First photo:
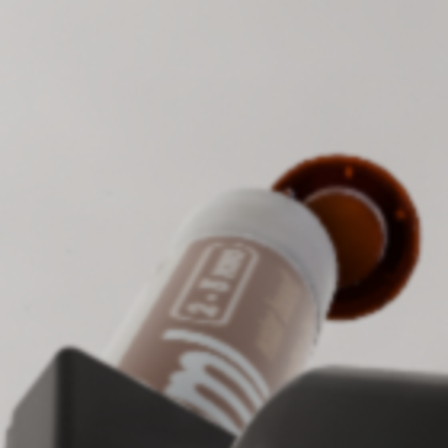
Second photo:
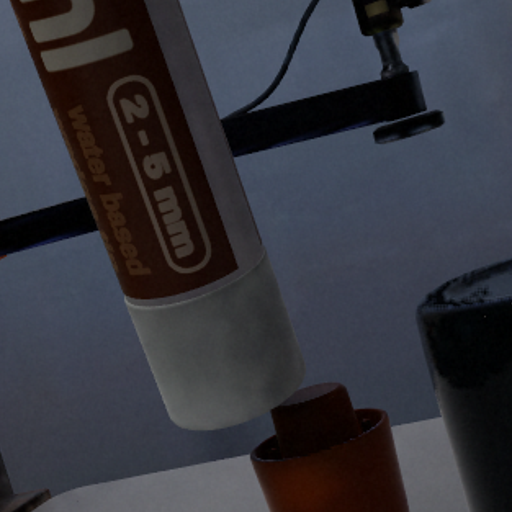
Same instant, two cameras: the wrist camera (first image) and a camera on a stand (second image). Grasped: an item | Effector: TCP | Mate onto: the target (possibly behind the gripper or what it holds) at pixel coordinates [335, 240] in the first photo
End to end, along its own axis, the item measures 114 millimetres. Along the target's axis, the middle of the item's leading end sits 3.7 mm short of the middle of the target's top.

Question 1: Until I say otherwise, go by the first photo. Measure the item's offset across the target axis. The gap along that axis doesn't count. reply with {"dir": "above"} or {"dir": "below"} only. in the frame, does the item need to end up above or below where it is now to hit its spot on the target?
{"dir": "above"}
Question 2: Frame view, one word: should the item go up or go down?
up
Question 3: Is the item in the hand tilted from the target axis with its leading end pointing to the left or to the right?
right
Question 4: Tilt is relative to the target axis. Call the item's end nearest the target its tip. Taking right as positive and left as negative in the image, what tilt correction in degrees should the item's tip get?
-5.1°
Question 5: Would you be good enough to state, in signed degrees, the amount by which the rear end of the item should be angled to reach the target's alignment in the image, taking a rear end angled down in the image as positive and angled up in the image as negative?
-14.1°
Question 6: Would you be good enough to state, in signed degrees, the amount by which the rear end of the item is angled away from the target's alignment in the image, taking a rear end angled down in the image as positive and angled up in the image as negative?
+14.1°
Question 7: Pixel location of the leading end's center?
x=254, y=267
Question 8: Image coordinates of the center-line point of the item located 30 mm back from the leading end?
x=206, y=366
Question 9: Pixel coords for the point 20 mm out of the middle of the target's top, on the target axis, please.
x=332, y=250
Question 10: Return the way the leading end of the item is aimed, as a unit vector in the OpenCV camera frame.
[0.14, -0.28, 0.95]
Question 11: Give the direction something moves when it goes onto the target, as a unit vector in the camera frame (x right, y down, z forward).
[0.05, -0.04, 1.00]
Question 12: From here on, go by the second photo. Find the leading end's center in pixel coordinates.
x=238, y=391
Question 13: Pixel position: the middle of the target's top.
x=306, y=393
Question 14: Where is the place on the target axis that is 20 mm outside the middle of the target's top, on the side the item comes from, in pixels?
x=261, y=241
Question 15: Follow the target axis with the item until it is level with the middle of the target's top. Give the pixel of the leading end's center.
x=247, y=419
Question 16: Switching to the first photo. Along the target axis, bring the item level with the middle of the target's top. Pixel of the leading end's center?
x=256, y=264
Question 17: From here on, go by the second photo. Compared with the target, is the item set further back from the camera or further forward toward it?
Further forward
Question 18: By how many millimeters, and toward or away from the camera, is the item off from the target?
4.0 mm toward the camera.
